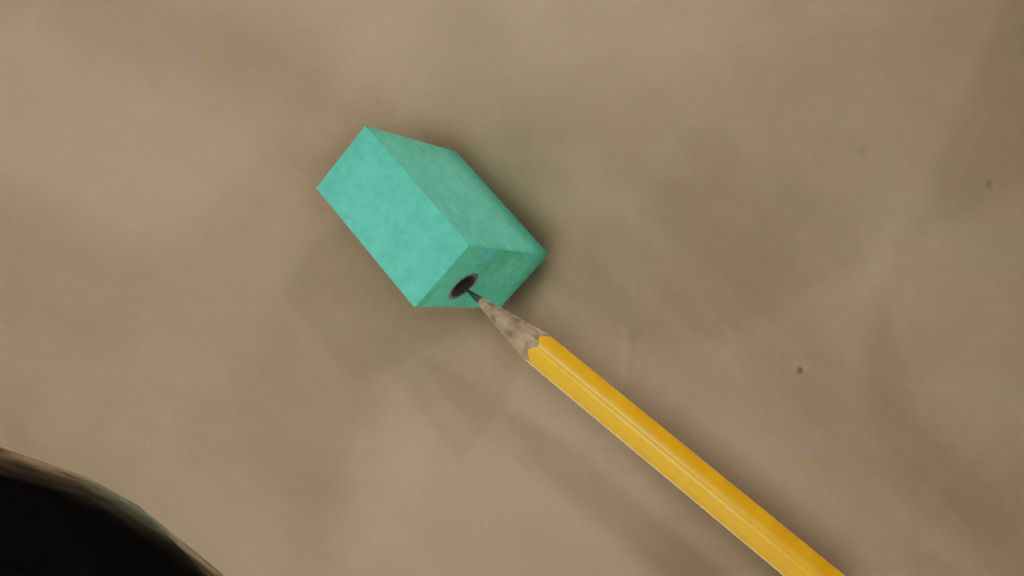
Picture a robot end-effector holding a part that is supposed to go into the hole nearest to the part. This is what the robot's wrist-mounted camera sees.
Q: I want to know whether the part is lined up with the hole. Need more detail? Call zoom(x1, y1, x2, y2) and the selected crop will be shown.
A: zoom(360, 200, 550, 390)
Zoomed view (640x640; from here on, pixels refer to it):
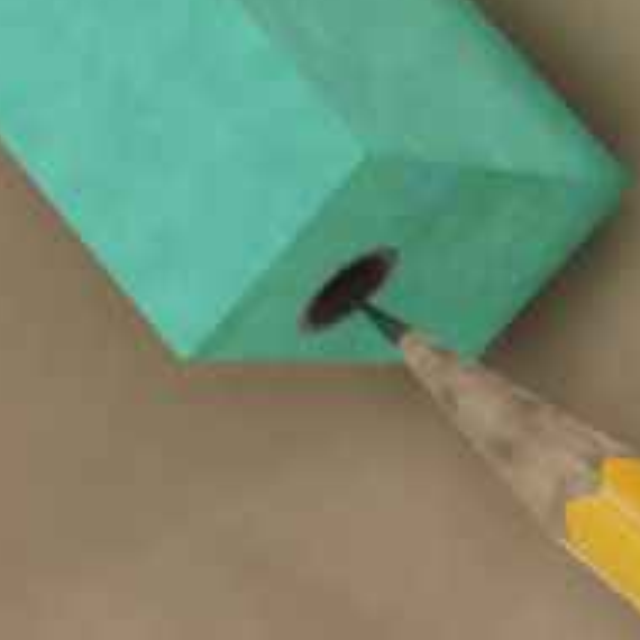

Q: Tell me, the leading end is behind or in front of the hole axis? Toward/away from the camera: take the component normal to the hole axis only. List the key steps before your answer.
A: Leading end at [362, 303], hole at [348, 290]
Gap along the axis ≈ 2.0 mm
Pushed straight in, it lands at [342, 280]
Its miss has a component of 11.3 px toward the viewer
Scale that way ≈ 5.86 px/mm
Offset = 11.3 / 5.86 = 1.9 mm
So: In front

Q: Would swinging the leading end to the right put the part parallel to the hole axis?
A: Yes

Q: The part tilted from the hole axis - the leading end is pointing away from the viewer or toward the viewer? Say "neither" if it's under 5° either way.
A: neither
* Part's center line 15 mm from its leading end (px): [539, 450]
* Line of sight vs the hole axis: 69°
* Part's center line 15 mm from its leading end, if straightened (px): [512, 480]
